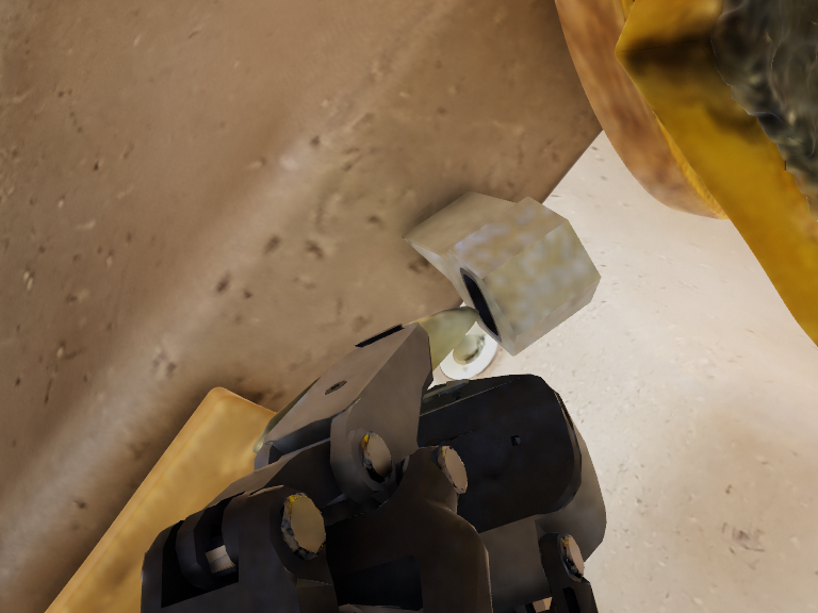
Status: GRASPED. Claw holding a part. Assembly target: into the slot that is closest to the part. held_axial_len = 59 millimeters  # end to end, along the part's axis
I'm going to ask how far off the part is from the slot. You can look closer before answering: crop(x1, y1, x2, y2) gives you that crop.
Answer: crop(420, 250, 530, 360)
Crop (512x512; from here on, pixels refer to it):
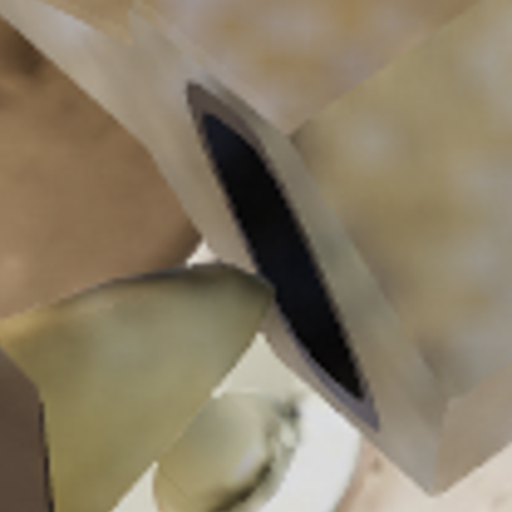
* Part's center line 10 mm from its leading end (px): (103, 387)
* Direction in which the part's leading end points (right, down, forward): [0.82, -0.55, 0.15]

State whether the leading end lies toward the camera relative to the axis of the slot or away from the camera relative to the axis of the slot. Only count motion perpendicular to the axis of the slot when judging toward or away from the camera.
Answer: Away
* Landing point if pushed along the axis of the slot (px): (276, 269)
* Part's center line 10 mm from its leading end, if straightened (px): (104, 389)

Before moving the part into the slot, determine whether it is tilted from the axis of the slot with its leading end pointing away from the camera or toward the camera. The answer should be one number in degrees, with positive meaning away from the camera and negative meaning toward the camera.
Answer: -1
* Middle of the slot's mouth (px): (281, 255)
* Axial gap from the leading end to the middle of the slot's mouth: 1 mm
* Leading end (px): (266, 276)
